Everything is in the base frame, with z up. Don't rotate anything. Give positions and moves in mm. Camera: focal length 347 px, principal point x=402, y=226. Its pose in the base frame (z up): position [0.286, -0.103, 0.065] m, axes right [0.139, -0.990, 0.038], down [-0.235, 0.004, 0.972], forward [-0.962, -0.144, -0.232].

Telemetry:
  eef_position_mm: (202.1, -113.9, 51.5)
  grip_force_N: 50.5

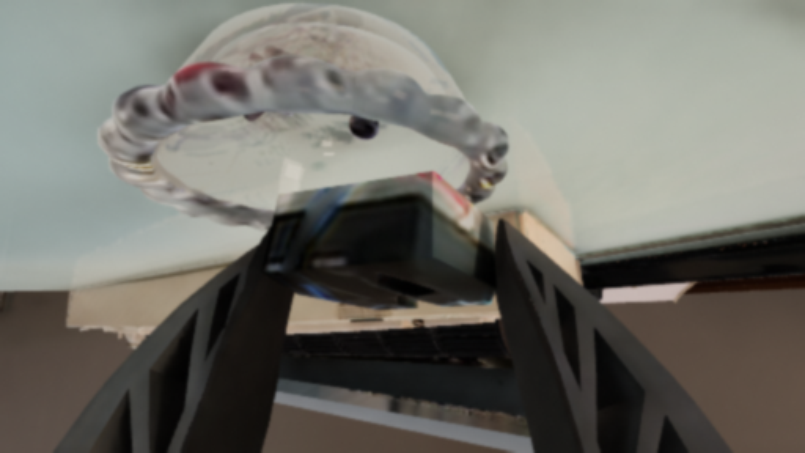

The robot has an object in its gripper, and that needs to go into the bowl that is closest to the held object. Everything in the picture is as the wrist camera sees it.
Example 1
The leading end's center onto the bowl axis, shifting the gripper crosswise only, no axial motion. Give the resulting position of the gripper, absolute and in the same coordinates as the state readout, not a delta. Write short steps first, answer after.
Now at (202.1, -113.9, 51.5)
Move by (-1.4, 17.3, 0.0)
x: 202.1 - 1.4 = 200.7
y: -113.9 + 17.3 = -96.6
z: 51.5 + 0.0 = 51.5
Final answer: (200.7, -96.6, 51.5)
